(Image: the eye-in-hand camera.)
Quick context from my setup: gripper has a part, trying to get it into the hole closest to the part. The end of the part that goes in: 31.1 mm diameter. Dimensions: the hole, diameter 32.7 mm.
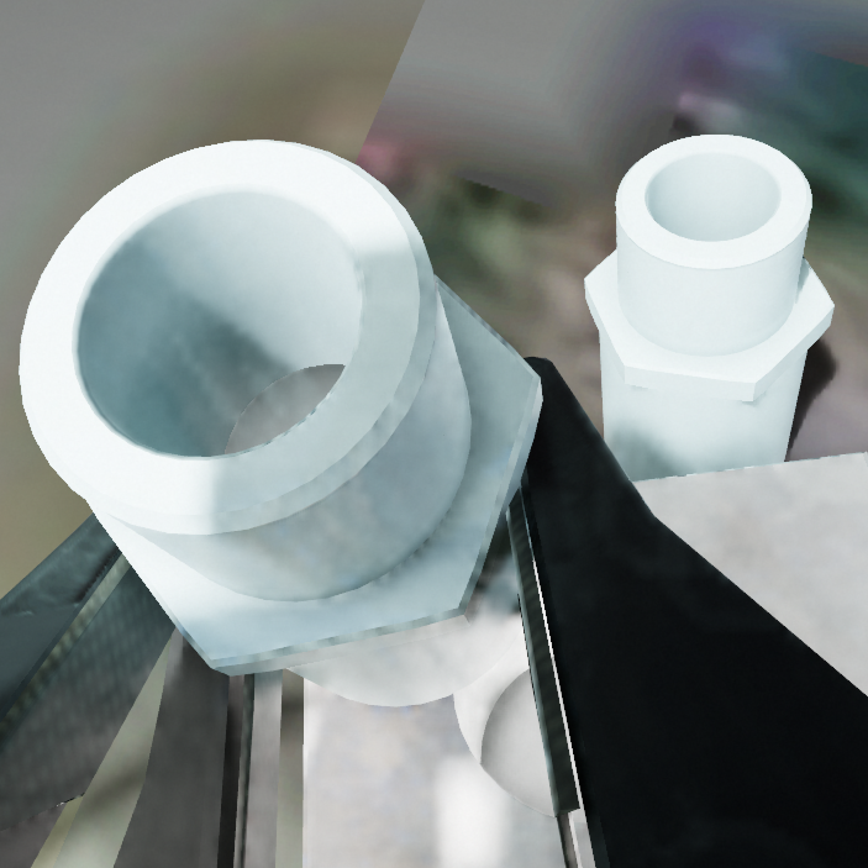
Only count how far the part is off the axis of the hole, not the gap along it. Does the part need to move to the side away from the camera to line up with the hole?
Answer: No
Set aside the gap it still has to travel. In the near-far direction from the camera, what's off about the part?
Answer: It's too far from the camera.
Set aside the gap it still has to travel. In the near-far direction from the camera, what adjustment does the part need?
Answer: Move it nearer the camera.
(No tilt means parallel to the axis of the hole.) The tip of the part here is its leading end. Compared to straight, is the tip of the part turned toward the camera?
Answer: No
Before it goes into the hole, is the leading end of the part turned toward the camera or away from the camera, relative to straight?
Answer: away
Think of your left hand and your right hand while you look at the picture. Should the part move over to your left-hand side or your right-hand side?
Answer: It should move over to the right-hand side.
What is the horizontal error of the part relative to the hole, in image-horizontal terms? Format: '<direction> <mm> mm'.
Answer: left 17.8 mm
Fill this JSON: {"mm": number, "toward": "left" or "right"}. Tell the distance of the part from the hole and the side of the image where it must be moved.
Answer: {"mm": 17.8, "toward": "right"}
